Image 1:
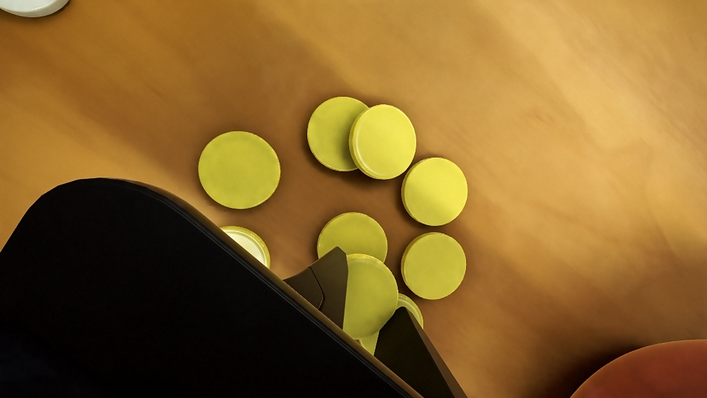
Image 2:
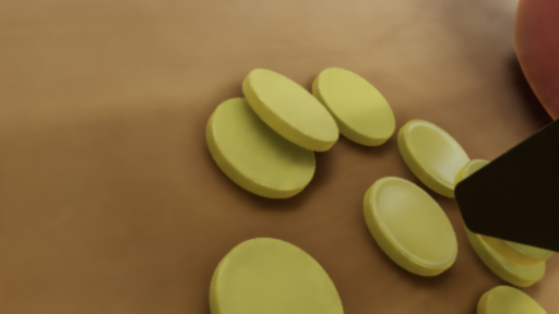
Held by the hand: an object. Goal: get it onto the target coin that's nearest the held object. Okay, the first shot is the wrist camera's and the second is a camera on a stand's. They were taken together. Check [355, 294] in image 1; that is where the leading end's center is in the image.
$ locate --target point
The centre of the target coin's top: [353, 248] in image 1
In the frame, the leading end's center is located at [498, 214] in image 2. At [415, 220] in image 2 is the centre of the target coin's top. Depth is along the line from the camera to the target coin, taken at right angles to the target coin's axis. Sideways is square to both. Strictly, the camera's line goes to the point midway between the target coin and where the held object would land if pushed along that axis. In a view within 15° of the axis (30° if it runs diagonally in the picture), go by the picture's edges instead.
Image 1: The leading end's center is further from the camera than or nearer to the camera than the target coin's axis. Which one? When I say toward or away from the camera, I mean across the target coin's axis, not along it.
further
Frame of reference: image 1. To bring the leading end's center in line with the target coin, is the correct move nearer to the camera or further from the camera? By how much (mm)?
9 mm nearer
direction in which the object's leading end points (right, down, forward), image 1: [-0.18, -0.06, 0.98]
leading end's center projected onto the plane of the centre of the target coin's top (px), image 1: [348, 278]
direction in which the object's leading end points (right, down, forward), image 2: [-0.49, 0.60, 0.63]
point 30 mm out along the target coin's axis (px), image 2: [502, 151]
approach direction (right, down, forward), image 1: [-0.17, -0.07, 0.98]
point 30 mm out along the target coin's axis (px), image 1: [371, 272]
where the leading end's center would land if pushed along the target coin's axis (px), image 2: [451, 248]
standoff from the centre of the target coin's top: 17 mm
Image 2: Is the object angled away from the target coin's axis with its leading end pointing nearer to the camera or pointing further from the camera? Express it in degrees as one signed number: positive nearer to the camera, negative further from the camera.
0
